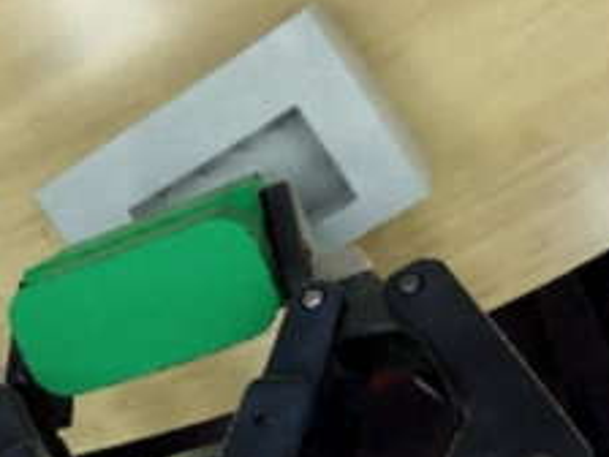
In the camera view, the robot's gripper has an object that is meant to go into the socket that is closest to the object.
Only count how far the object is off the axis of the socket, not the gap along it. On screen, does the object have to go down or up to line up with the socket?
Up
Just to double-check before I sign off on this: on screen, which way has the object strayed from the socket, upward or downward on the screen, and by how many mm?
Downward, 11.8 mm
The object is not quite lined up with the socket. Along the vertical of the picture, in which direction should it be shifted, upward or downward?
Upward
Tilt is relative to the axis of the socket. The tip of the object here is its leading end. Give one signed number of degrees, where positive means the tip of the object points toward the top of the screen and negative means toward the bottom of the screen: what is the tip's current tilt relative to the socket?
-12
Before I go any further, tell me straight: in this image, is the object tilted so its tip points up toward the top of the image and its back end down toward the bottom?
No
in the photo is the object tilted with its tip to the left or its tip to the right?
left
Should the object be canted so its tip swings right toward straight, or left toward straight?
Right
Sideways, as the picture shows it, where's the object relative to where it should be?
Too far left
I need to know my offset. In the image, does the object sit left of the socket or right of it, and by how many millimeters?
Left of it, 12.7 mm
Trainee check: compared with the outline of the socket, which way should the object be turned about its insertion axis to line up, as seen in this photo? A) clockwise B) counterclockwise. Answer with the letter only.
B
